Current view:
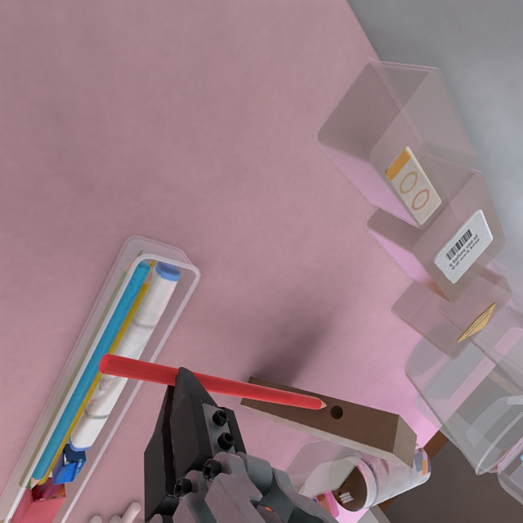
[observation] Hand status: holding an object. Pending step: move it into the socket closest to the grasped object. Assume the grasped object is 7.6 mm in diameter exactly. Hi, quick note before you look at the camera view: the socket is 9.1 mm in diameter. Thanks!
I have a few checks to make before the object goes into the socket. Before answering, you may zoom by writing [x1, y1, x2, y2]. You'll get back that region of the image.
[290, 370, 390, 470]
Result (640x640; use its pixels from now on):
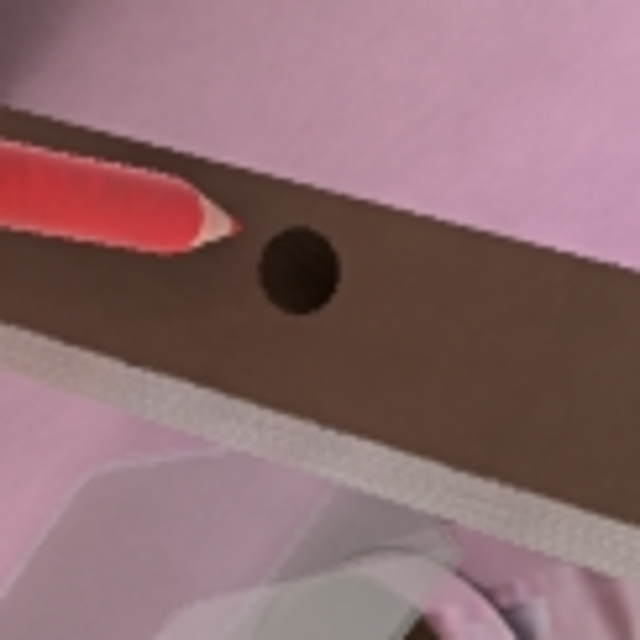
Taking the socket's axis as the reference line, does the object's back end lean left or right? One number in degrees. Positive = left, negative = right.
11
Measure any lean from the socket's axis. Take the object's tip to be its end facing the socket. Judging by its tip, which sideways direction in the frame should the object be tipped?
Left
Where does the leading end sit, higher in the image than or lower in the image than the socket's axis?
Higher
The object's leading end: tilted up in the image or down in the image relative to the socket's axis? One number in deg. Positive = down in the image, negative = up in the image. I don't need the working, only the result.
-8
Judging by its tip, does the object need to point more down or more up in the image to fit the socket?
down
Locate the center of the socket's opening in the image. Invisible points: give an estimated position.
[298, 270]
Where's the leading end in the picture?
[237, 227]
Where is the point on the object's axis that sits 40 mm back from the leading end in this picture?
[25, 187]
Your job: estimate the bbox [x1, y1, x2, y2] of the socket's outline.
[258, 227, 339, 315]
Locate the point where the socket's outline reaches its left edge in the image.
[258, 276]
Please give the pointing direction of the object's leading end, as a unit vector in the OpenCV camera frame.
[0.63, 0.36, 0.69]
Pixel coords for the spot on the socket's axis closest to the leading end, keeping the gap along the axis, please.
[277, 254]
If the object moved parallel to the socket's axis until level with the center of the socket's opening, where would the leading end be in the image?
[259, 244]
